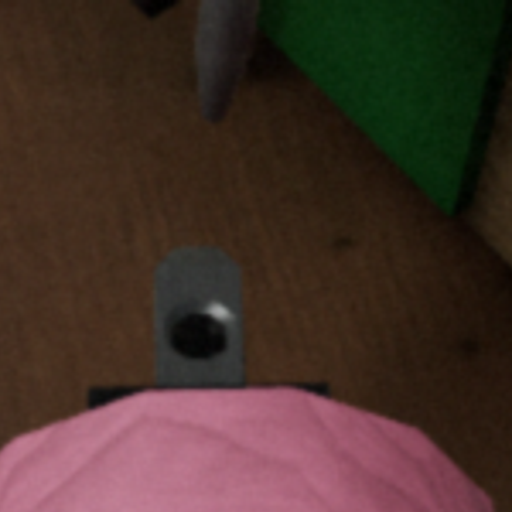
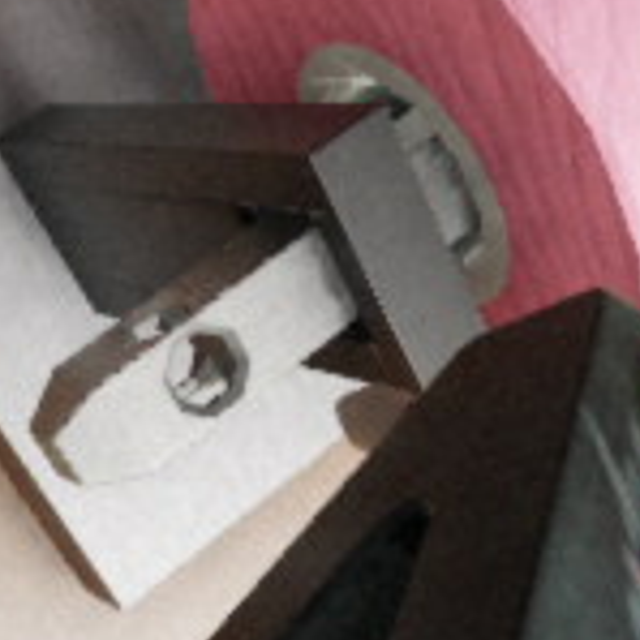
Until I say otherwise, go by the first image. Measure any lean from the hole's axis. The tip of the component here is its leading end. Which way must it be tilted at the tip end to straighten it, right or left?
right
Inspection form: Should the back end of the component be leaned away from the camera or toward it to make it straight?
The back end should be leaned 10° toward the camera.
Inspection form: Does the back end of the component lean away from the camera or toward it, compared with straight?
The back end leans 10° away from the camera.
